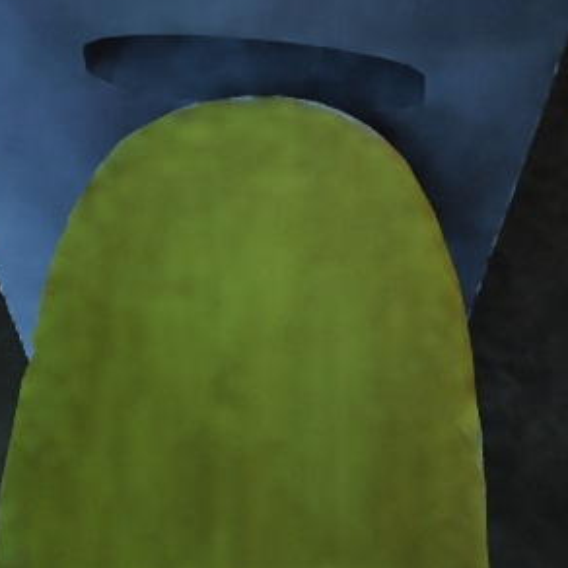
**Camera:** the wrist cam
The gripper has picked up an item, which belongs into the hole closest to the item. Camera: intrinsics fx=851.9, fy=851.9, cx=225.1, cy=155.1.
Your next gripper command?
Tilt the item's tail end 7.8° left, pivoting on its leading end. Move the item 0.7 mm left. Then guide it straight in.
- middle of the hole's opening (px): (250, 74)
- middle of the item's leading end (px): (254, 103)
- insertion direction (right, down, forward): [0.16, -0.73, 0.66]
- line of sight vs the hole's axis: 43.0°
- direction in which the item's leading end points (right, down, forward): [0.03, -0.76, 0.65]
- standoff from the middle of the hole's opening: 2.9 mm
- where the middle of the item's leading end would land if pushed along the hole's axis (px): (260, 74)
